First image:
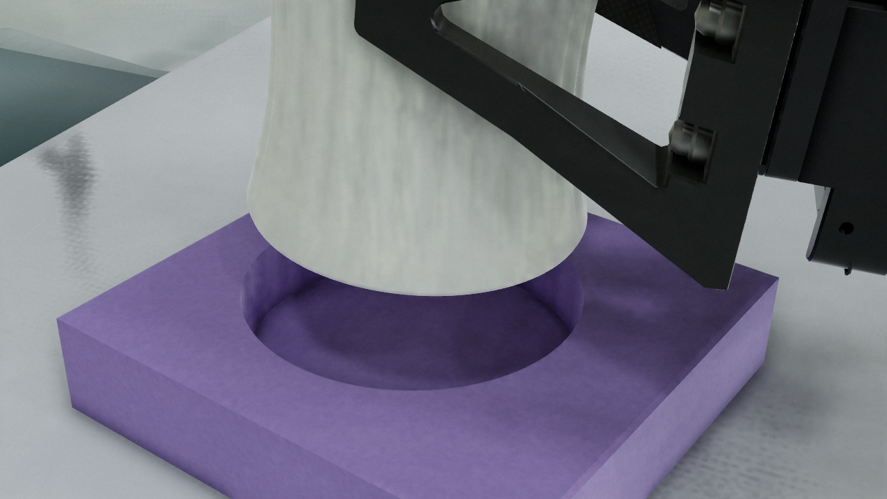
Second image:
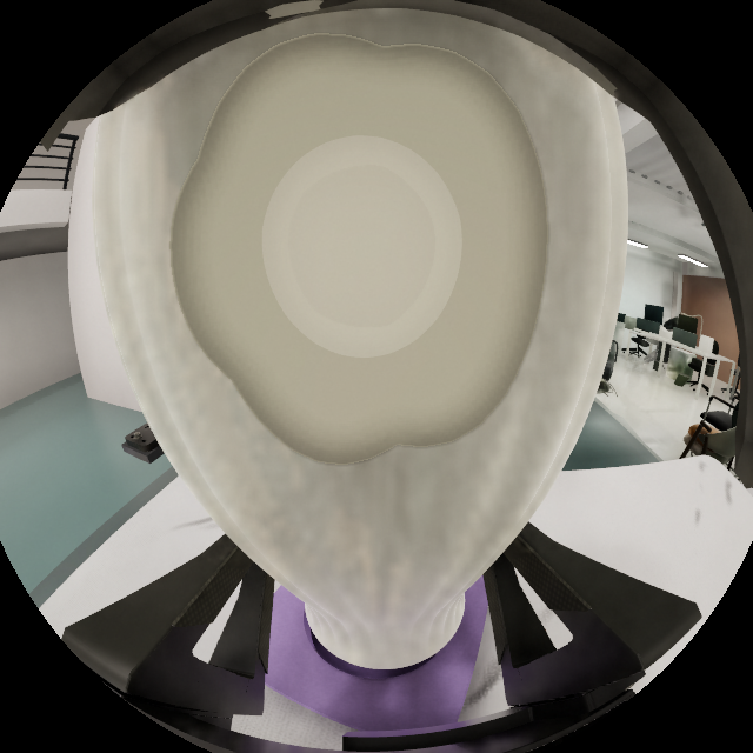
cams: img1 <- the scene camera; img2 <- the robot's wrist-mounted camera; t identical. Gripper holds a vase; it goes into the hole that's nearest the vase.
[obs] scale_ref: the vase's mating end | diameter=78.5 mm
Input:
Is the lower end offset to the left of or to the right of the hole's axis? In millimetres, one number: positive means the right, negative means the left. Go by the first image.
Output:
1.1
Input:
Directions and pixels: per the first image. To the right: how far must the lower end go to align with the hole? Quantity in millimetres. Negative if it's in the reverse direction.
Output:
-1.1
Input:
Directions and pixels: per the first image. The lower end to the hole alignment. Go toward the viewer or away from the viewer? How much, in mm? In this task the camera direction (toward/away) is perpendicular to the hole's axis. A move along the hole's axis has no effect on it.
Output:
toward, 4.1 mm
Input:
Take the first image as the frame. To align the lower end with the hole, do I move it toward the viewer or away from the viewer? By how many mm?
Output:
toward, 4.1 mm
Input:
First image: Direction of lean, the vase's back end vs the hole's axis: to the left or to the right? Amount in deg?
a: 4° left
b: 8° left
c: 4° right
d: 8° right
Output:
c
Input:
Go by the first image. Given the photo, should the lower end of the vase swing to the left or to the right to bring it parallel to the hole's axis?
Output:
right
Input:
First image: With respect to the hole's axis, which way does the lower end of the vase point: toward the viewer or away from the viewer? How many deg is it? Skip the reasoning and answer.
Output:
away, 1°
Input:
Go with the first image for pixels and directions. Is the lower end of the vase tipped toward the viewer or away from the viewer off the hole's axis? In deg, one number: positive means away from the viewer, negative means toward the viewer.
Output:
1
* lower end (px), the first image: [417, 203]
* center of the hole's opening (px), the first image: [412, 286]
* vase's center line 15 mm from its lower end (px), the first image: [422, 145]
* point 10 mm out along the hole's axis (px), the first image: [412, 250]
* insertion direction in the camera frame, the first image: [-0.01, 0.86, 0.51]
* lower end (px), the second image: [384, 597]
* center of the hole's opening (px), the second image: [377, 612]
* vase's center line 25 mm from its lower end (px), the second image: [383, 577]
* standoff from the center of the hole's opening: 20.2 mm
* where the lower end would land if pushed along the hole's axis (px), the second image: [385, 612]
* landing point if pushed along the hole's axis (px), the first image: [417, 277]
